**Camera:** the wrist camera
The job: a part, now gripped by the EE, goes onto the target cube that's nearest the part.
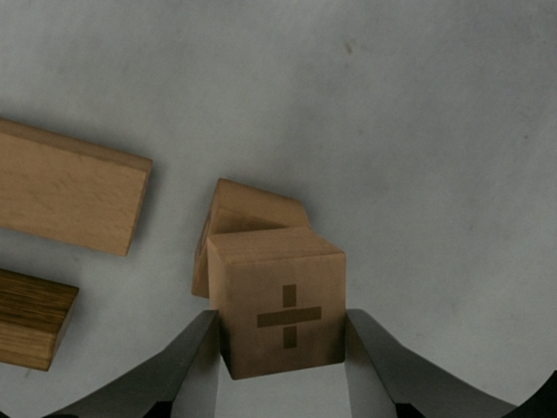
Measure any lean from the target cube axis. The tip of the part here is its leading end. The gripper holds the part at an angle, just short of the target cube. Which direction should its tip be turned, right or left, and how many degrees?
Right, 12 degrees

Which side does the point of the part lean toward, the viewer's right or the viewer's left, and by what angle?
The viewer's left, 12°

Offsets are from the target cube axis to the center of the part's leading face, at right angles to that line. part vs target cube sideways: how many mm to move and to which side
1.5 mm, left

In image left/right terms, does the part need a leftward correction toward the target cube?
Yes

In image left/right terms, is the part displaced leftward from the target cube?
No

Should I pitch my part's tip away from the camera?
No.

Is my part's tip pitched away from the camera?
Yes.

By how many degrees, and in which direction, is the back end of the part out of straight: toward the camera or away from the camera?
8°, toward the camera

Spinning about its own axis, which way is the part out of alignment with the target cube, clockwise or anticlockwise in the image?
It's out anticlockwise.

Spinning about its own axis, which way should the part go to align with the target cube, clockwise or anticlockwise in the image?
It should go clockwise.

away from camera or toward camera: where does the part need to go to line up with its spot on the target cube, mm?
toward camera, 2.1 mm

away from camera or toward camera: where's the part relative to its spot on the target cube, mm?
away from camera, 2.1 mm

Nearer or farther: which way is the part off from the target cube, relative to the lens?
Farther
